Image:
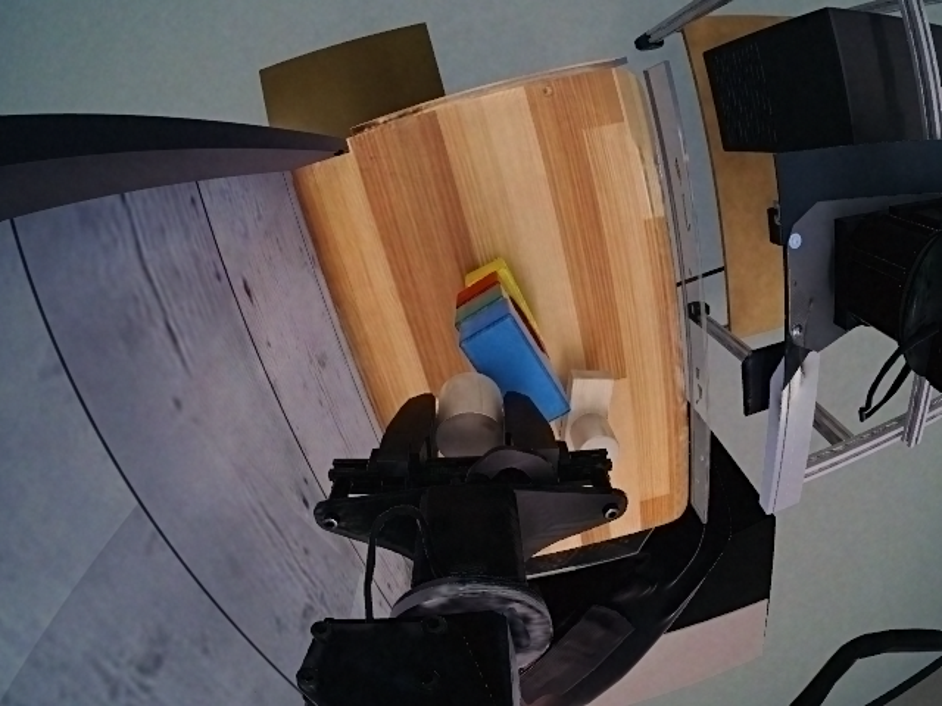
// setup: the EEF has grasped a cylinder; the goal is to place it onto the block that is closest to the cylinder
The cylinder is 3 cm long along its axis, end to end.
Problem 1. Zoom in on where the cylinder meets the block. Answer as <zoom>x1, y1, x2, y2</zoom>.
<zoom>300, 190, 630, 520</zoom>
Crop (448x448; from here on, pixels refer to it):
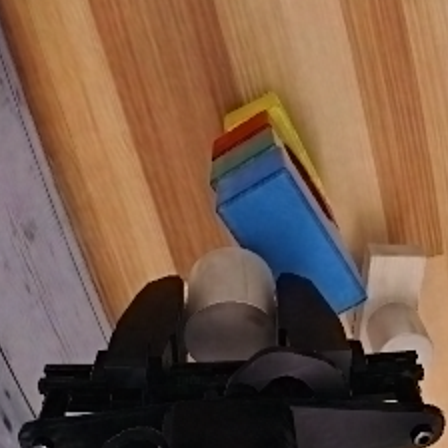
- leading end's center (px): (230, 282)
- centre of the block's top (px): (295, 257)
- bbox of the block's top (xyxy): [213, 167, 369, 336]
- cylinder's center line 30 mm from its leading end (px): (230, 338)
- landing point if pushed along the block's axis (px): (231, 268)
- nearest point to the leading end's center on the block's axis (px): (297, 270)
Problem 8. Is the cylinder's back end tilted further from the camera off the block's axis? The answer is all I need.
yes
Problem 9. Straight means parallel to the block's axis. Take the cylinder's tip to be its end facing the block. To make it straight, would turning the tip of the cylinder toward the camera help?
No
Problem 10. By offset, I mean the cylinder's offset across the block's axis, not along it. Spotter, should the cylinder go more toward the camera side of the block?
Yes
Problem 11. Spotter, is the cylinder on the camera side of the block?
No
